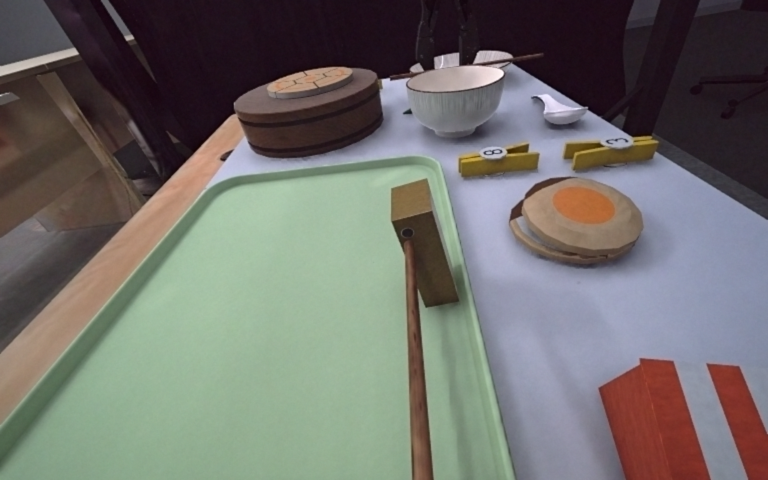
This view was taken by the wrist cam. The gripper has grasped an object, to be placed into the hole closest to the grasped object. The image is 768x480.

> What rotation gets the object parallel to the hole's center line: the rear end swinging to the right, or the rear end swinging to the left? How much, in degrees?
0°

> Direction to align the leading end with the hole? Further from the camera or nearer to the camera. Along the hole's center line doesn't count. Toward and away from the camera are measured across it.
Nearer

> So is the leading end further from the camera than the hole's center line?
Yes

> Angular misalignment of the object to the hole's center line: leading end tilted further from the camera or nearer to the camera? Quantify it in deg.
Further, 4°

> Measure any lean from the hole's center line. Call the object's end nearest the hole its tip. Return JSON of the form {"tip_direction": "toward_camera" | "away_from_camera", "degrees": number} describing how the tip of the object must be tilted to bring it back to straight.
{"tip_direction": "toward_camera", "degrees": 4}
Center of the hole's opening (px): [407, 233]
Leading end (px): [409, 243]
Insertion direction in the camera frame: [0.02, -0.63, 0.78]
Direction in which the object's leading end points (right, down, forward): [0.03, -0.57, 0.82]
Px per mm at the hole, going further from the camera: 1.5
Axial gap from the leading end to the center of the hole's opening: 1.5 mm
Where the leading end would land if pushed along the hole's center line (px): [409, 241]
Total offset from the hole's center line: 6.0 mm
